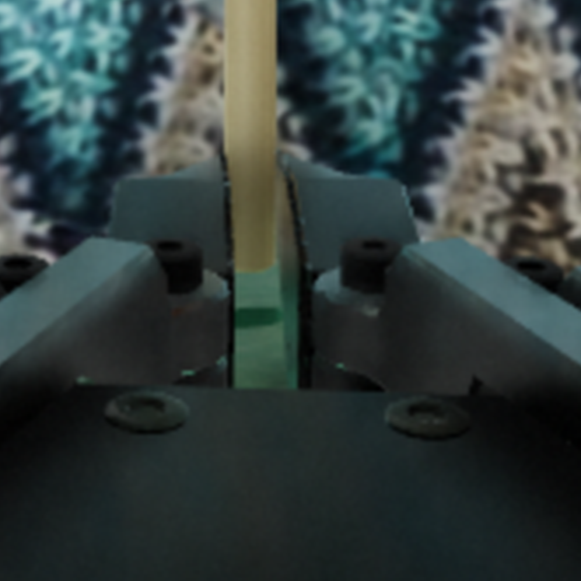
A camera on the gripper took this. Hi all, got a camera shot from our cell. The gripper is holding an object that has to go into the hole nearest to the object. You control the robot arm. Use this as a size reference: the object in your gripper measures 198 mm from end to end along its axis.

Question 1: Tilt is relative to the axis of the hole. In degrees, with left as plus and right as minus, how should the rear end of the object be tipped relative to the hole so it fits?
+4.8°
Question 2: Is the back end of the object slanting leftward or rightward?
It slants rightward.
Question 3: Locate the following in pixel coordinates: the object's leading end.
(249, 269)
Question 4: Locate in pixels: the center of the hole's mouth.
(252, 317)
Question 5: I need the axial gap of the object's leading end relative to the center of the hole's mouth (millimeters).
5 mm
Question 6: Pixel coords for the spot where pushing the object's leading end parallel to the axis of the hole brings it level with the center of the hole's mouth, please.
(252, 308)
